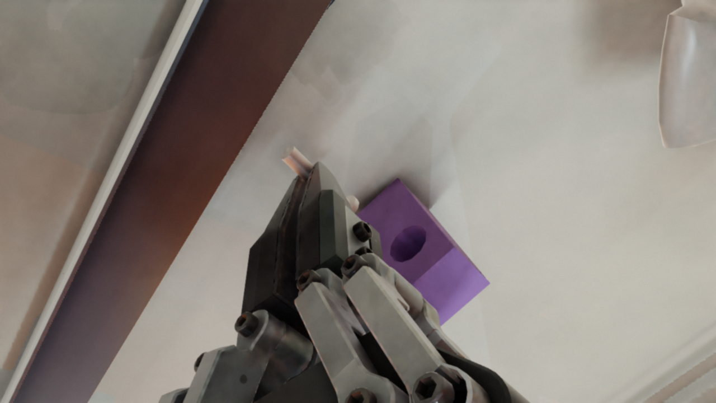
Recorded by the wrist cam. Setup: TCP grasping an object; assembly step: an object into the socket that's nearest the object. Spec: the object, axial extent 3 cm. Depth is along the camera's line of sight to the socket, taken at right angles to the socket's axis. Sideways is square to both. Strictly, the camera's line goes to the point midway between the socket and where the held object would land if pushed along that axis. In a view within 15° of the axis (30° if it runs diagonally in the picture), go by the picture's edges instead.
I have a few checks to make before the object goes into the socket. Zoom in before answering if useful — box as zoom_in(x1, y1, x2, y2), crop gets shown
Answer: zoom_in(250, 100, 450, 300)
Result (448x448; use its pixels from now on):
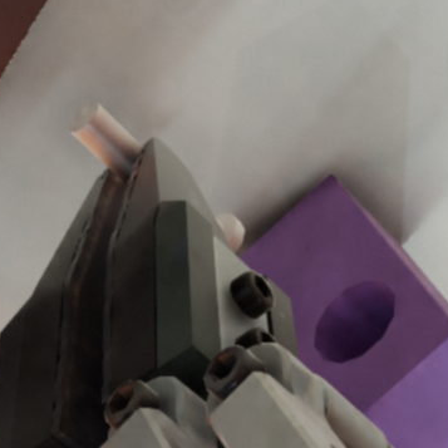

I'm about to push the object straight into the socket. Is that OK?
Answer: Not yet. Swing the object's rear end 3 degrees to the near side, pivoting on its leading end. Move the object 6.0 mm toward the top of the picture and 2.1 mm to the near side. Then slide it straight in.
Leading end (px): (218, 247)
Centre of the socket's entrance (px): (354, 321)
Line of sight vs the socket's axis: 52 degrees
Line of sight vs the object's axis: 61 degrees
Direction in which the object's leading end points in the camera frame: [0.62, 0.61, 0.49]
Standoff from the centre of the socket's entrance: 26.8 mm
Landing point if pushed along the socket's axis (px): (322, 342)
